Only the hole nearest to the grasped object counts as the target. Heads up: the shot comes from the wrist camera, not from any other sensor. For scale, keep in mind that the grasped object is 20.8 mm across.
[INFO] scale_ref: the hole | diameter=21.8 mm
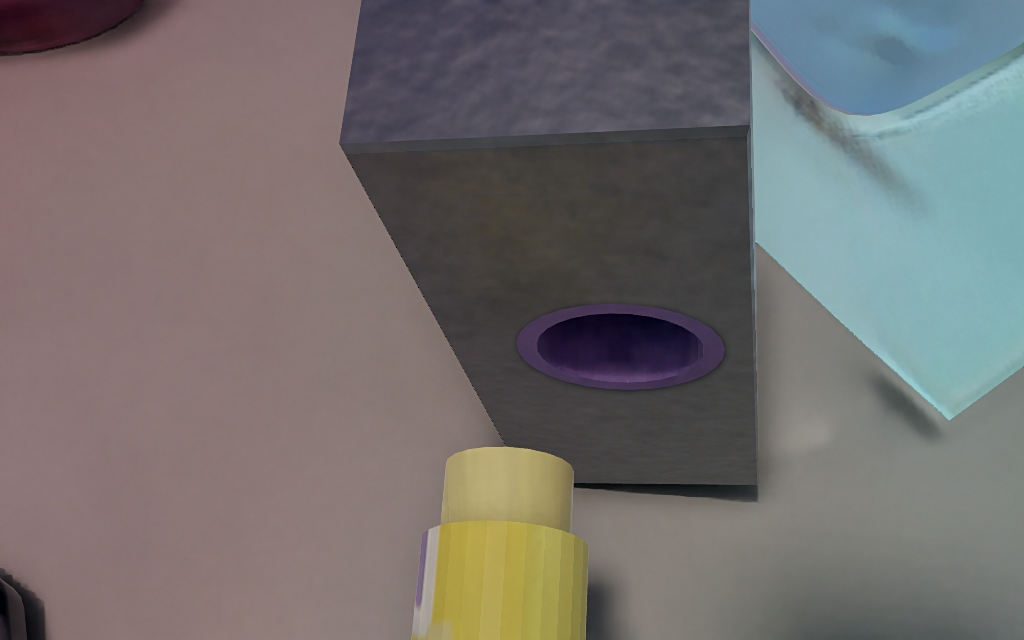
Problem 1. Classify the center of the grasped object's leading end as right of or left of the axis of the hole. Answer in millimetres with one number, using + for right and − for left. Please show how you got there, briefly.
Leading end at [509, 468], hole at [619, 350]
Gap along the axis ≈ 16.2 mm
Pushed straight in, it lands at [518, 352]
Its miss has a component of 100.9 px left
Scale that way ≈ 7.62 px/mm
Offset = 100.9 / 7.62 = 13.2 mm
Answer: -13.2
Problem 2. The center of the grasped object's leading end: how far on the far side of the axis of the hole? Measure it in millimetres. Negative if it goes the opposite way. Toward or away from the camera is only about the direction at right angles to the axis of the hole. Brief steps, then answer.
Leading end at [509, 468], hole at [619, 350]
Gap along the axis ≈ 16.2 mm
Pushed straight in, it lands at [518, 352]
Its miss has a component of 8.0 px away from the camera
Scale that way ≈ 3.11 px/mm
Offset = 8.0 / 3.11 = 2.6 mm
Answer: 2.6
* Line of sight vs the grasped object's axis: 71°
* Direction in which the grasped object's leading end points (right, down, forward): [0.06, -0.90, 0.43]
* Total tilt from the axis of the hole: 1°
